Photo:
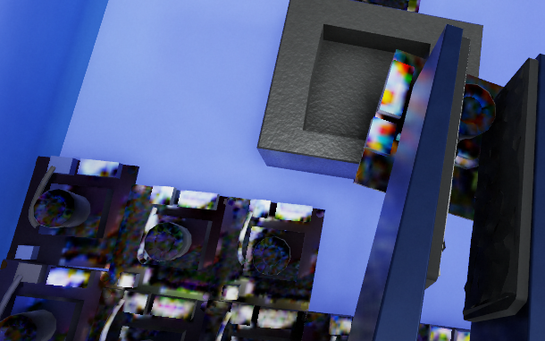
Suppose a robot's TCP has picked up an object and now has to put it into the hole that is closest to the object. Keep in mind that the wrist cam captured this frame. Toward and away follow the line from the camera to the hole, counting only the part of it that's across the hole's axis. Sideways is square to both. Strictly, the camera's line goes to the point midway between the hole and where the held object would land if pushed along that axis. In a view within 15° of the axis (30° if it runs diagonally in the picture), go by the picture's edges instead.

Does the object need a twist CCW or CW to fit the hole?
It needs an 8° twist CCW.
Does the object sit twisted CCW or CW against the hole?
It sits twisted 8° CW.
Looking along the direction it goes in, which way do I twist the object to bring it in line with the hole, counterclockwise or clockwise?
Twist it 8° counterclockwise.
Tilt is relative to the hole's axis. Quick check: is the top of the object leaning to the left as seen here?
No.
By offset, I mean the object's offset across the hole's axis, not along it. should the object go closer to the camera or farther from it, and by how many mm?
farther from the camera, 16.4 mm
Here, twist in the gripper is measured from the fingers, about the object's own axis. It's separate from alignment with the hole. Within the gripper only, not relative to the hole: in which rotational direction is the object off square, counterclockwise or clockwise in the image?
Clockwise
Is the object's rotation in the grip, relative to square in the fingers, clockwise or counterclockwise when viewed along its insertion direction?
Clockwise
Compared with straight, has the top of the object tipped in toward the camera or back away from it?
It has tipped 2 degrees in toward the camera.
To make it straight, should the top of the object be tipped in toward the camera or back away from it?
It should be tipped 2 degrees back away from the camera.
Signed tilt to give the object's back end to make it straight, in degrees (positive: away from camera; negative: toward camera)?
+2°
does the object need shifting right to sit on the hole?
no
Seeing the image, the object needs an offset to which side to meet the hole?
The left
